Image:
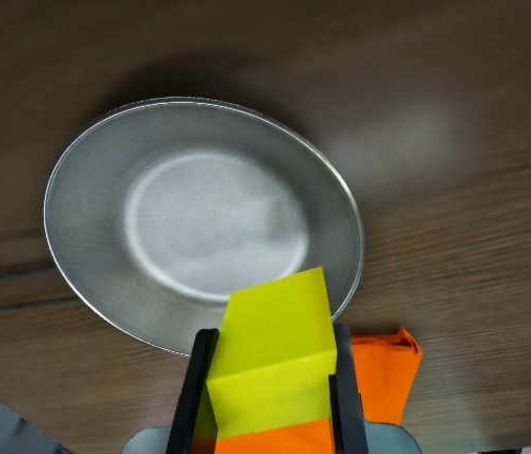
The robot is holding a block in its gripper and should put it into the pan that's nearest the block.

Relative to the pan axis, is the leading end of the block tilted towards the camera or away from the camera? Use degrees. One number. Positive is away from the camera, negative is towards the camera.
6
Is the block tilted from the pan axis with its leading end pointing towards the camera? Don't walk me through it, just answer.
no
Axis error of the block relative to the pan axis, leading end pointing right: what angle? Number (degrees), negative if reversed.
3
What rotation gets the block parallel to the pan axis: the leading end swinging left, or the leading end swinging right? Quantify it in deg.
left, 3°
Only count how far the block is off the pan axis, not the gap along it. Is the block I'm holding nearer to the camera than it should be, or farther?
It's farther than it should be.
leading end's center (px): (276, 307)
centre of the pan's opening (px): (209, 265)
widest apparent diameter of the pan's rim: 314 px
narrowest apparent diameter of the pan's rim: 242 px
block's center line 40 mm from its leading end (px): (269, 400)
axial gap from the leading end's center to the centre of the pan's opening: 14 mm
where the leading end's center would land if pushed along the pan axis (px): (277, 283)
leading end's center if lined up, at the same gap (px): (201, 287)
